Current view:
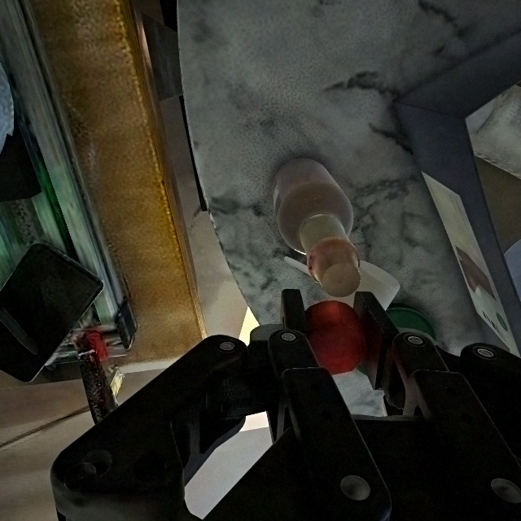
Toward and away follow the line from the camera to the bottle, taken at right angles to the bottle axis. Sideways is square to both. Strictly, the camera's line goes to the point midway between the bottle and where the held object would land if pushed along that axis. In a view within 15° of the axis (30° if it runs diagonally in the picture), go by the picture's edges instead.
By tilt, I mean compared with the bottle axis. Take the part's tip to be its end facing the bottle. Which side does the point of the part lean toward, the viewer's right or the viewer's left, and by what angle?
The viewer's right, 3°

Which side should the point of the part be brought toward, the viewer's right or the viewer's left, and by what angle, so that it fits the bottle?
The viewer's left, 3°

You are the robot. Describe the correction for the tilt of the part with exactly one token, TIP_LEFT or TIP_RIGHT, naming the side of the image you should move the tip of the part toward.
TIP_LEFT

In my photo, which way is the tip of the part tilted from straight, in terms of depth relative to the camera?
Toward the camera

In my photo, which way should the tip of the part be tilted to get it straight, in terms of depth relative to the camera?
Away from the camera

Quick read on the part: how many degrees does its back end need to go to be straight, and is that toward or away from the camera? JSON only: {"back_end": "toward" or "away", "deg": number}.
{"back_end": "toward", "deg": 6}

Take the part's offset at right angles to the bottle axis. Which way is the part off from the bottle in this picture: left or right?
left

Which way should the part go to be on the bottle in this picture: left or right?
right

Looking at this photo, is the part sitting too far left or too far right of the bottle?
It's sitting too far left.
